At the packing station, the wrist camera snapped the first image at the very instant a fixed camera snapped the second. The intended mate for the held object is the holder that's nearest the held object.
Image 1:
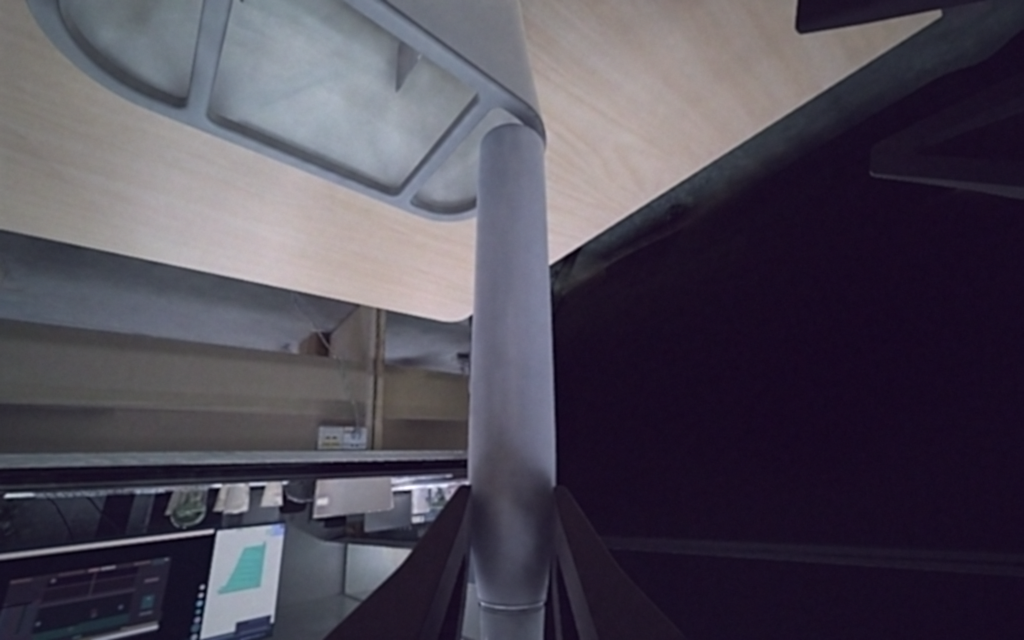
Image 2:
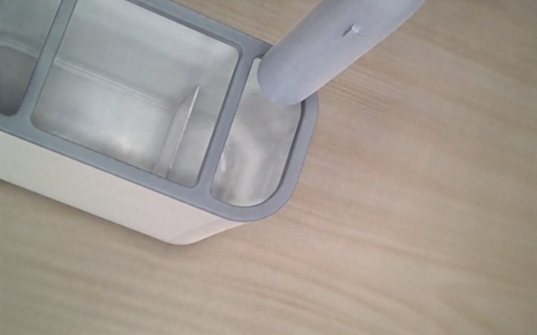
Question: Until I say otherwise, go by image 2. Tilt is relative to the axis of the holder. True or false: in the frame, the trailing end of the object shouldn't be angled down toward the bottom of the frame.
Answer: True
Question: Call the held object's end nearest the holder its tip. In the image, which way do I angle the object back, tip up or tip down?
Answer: Tip down
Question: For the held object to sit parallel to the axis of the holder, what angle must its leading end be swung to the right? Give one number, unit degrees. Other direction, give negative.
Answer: -5
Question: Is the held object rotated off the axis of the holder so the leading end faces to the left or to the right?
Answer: Right
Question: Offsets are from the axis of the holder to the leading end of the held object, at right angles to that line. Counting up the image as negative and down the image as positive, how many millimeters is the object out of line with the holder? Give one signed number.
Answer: -24.1 mm
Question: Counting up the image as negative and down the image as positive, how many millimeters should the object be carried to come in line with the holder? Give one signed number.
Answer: +24.1 mm
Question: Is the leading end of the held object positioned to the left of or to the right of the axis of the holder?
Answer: Right
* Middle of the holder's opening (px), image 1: [473, 175]
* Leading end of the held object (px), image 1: [511, 147]
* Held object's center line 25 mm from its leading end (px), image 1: [511, 200]
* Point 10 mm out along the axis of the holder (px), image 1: [475, 194]
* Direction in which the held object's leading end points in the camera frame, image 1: [0.00, -0.92, 0.38]
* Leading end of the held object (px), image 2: [284, 77]
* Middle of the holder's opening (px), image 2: [263, 134]
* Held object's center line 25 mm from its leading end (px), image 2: [301, 62]
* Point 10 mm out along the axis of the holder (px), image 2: [271, 129]
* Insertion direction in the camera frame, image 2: [-0.33, 0.18, 0.93]
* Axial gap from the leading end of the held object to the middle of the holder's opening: 5.4 mm
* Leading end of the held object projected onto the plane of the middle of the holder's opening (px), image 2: [280, 80]
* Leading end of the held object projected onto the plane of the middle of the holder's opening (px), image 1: [510, 137]
